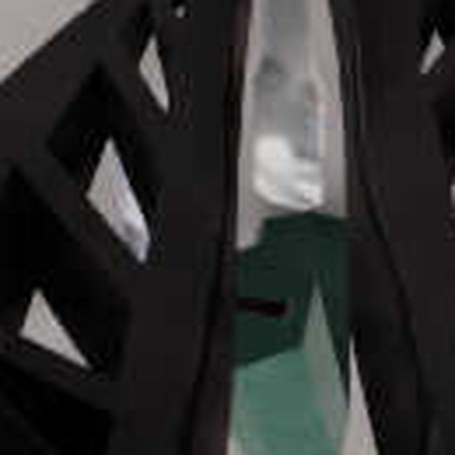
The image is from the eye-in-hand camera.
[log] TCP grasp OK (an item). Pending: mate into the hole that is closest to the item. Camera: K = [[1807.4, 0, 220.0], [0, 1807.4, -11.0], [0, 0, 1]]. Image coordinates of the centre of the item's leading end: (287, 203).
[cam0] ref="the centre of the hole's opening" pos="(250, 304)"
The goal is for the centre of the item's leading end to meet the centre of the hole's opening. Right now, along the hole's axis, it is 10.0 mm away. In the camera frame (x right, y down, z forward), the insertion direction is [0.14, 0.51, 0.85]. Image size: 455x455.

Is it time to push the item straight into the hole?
Not yet. Tilt the item's tail end 10° left and 13° toward the camera, pivoting on its leading end. Twist it 5° counterclockwise, as seen from its tail end. Shift the item 7.4 mm left and 6.2 mm toward the camera. Then guide it straight in.
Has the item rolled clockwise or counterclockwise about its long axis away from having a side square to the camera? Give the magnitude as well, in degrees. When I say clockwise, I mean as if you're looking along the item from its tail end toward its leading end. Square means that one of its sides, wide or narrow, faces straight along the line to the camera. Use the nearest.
clockwise, 18°
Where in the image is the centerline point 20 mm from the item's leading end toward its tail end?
(287, 82)
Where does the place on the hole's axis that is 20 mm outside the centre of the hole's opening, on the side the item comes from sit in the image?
(226, 236)
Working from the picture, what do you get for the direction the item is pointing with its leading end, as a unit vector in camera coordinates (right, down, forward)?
[0.03, 0.71, 0.70]
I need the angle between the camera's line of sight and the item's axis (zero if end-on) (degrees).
39°
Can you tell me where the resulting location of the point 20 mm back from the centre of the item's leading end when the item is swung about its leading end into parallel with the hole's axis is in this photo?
(266, 124)
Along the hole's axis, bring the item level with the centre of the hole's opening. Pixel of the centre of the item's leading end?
(296, 237)
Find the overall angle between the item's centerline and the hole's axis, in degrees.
16°
